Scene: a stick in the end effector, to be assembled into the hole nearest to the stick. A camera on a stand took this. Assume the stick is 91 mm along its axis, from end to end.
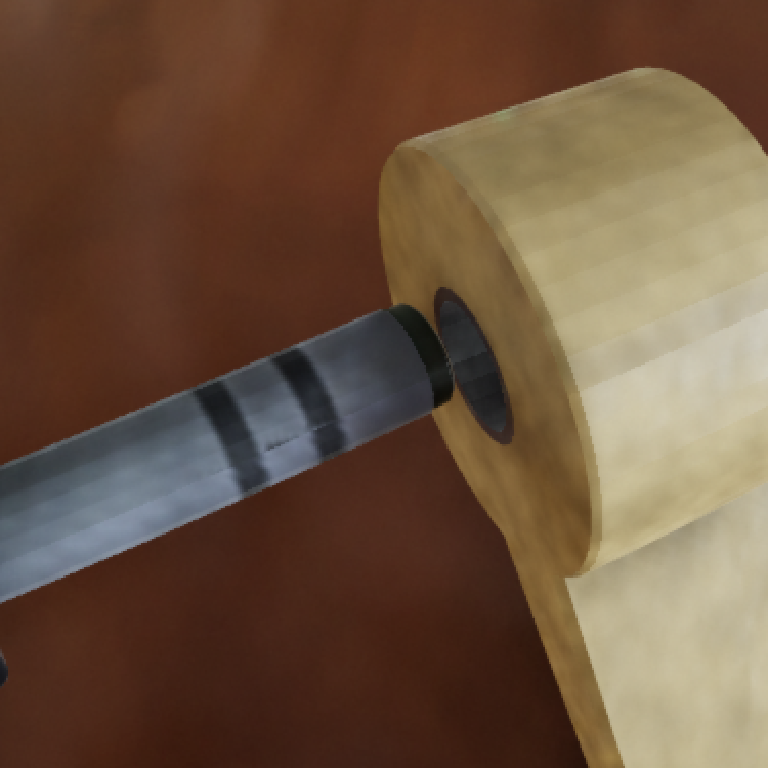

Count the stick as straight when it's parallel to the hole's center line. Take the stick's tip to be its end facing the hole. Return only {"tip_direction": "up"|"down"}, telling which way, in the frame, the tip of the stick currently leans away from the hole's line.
{"tip_direction": "up"}

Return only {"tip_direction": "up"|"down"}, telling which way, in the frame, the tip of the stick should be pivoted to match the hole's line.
{"tip_direction": "down"}

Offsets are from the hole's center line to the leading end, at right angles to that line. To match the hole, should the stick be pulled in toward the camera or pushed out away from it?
Pushed out

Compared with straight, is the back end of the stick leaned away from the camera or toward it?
Toward the camera

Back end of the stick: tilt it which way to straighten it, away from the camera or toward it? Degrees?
Away from the camera, 5°

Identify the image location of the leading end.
(429, 350)

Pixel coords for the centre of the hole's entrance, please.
(472, 366)

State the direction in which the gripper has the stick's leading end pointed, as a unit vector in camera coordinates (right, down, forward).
[0.81, -0.31, 0.50]

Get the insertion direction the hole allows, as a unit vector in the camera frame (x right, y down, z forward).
[0.87, -0.29, 0.41]

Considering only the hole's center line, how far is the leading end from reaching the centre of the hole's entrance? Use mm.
3.0 mm

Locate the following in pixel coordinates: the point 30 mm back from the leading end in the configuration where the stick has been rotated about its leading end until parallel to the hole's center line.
(12, 502)

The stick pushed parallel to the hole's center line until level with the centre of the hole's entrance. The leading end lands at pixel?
(468, 335)
